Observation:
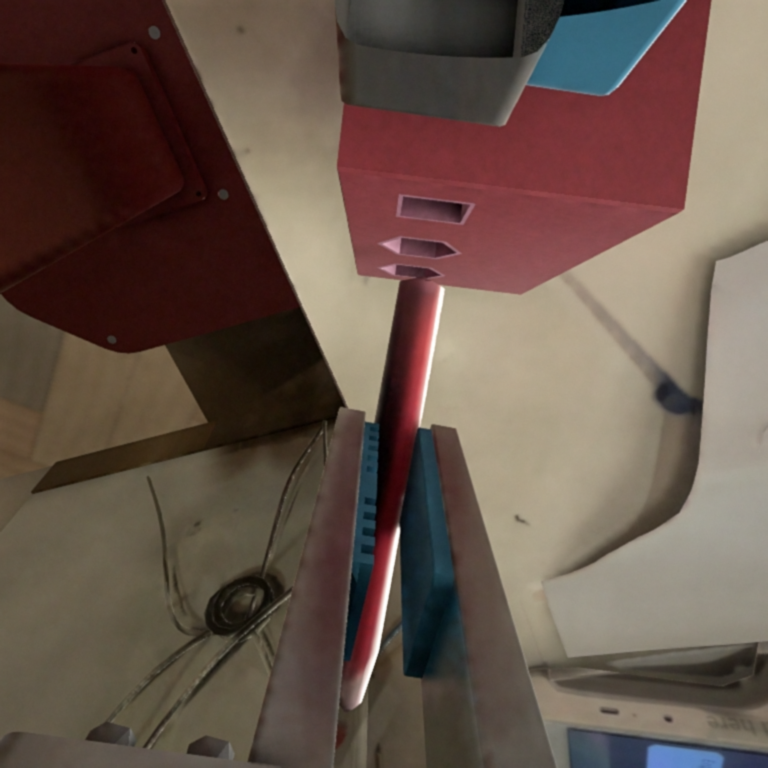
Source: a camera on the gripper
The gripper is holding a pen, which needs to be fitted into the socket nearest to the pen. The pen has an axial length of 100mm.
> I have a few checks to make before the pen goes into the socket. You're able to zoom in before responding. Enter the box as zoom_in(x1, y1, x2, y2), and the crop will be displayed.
zoom_in(260, 190, 560, 490)
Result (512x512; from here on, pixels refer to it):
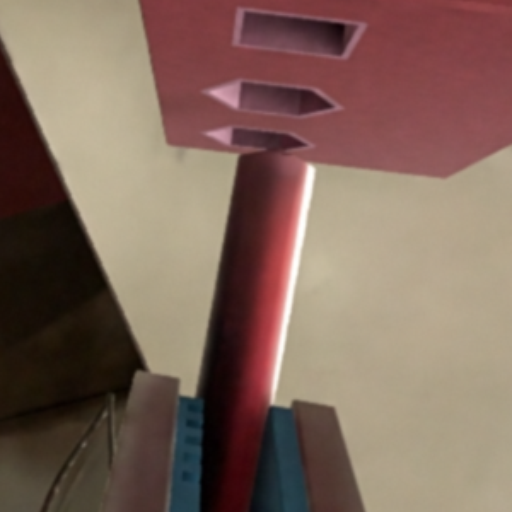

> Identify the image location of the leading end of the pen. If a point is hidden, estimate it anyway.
(279, 147)

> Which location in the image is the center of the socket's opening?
(272, 99)

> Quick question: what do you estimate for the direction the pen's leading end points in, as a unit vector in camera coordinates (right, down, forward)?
[0.18, -0.98, 0.02]

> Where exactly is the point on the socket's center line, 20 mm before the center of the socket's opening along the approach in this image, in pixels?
(254, 256)

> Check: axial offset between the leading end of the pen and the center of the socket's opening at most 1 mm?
No

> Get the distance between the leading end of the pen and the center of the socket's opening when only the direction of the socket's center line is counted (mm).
4.8 mm

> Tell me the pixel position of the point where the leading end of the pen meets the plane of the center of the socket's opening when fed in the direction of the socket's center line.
(283, 111)

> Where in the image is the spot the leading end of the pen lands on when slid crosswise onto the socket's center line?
(268, 137)

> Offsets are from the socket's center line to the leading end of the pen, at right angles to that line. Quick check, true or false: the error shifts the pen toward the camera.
False

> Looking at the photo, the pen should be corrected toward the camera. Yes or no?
Yes

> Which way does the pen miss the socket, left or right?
right

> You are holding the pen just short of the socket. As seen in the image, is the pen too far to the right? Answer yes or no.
Yes

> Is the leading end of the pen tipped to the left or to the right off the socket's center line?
Right

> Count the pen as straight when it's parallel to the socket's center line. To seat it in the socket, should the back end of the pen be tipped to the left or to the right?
right

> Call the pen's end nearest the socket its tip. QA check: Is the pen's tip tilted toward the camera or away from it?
The tip is tilted 3° away from the camera.

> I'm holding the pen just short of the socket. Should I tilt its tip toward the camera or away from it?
Toward the camera.
